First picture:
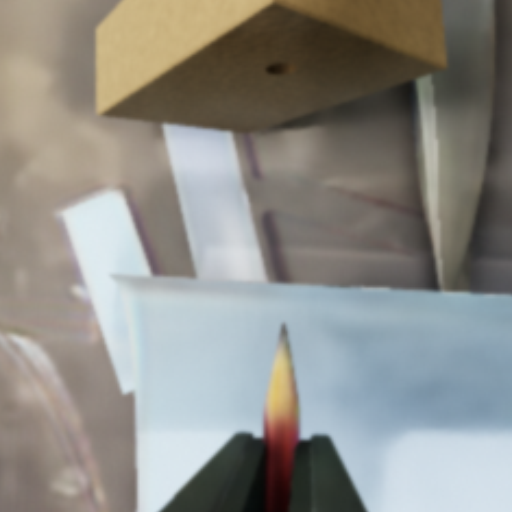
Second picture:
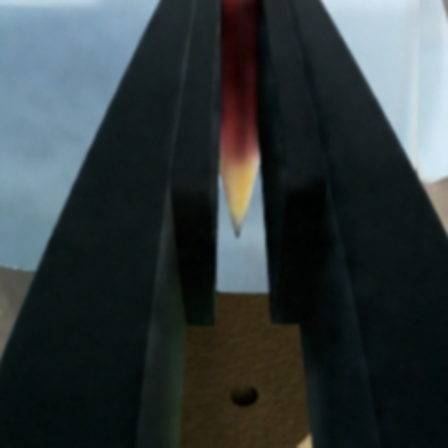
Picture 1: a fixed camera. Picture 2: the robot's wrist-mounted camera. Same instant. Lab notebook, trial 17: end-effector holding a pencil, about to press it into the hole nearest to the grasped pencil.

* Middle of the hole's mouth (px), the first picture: (281, 69)
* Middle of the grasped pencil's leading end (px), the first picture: (284, 323)
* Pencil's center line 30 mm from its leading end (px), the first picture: (279, 478)
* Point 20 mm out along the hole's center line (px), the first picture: (286, 159)
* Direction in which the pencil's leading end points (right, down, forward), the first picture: [0.02, -1.00, 0.09]
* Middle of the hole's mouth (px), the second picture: (244, 395)
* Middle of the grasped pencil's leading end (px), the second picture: (237, 237)
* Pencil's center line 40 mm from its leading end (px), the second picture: (239, 16)
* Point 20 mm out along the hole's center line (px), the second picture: (238, 347)
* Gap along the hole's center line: 54 mm
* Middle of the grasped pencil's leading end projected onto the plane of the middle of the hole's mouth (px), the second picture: (253, 401)
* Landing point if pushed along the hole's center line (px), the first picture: (270, 66)
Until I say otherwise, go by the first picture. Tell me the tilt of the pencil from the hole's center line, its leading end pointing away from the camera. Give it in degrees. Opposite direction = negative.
-1
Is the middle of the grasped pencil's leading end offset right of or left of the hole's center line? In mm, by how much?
Left, 2 mm
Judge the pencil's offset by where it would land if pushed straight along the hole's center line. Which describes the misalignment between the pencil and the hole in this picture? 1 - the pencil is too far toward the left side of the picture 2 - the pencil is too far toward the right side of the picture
1
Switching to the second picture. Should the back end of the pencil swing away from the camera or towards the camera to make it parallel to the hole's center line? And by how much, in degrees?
0 degrees
